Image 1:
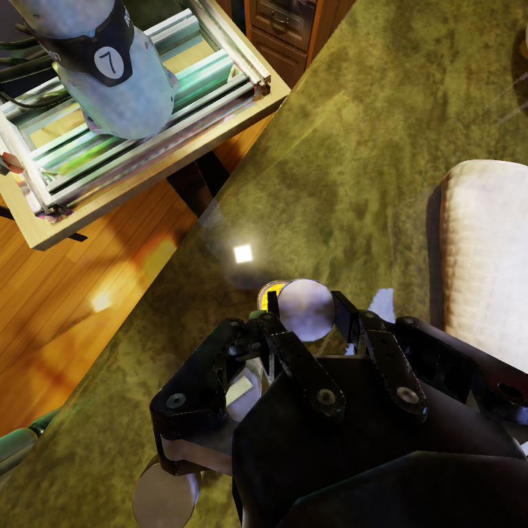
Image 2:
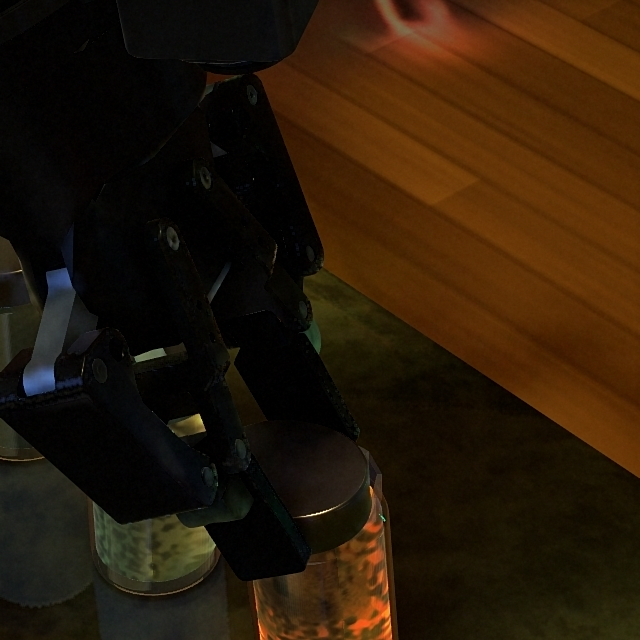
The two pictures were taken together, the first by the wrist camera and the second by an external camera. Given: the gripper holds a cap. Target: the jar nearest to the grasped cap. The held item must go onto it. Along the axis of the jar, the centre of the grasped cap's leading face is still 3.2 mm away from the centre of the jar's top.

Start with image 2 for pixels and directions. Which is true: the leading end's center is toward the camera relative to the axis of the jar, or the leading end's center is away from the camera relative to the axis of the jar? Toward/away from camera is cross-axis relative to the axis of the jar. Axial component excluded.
Toward
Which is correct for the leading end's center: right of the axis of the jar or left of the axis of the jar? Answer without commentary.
Left
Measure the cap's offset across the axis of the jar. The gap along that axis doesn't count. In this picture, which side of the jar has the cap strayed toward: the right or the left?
It has strayed toward the left.
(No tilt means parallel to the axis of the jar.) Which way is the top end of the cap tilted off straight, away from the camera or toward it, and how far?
Away from the camera, 3.0 degrees
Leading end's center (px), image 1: [302, 307]
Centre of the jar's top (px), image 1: [283, 305]
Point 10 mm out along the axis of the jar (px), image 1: [284, 305]
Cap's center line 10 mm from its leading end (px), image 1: [304, 308]
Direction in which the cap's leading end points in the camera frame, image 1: [0.05, 0.18, 0.98]
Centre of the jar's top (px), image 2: [311, 478]
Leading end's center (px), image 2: [288, 503]
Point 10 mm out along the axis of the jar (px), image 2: [310, 451]
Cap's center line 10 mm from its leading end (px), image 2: [288, 475]
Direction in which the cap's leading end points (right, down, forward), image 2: [-0.01, 0.82, 0.57]
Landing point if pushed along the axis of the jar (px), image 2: [288, 511]
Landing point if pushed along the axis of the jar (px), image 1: [302, 307]
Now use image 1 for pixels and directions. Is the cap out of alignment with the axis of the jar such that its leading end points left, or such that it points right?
Right
